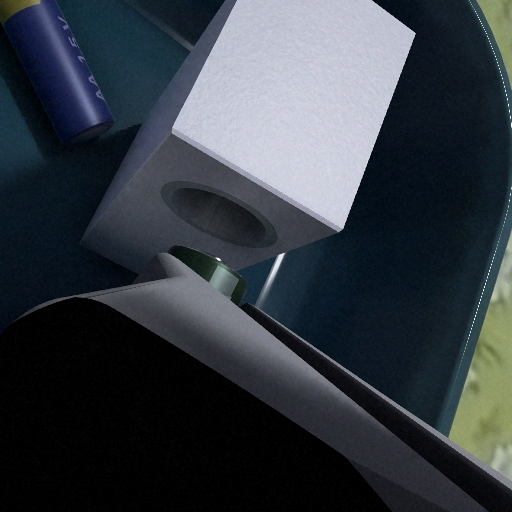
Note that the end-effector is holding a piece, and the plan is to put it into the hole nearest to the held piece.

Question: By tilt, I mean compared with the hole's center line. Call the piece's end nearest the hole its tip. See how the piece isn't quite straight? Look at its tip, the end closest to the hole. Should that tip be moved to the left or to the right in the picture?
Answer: Left
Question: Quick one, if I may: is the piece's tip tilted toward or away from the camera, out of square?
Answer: Toward
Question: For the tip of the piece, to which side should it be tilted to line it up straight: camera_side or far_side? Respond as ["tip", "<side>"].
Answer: ["tip", "far_side"]
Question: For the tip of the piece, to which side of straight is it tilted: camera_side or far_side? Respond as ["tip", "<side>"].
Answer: ["tip", "camera_side"]
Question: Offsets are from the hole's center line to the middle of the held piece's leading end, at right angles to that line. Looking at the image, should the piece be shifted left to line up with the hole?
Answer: Yes
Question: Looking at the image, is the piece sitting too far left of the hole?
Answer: No
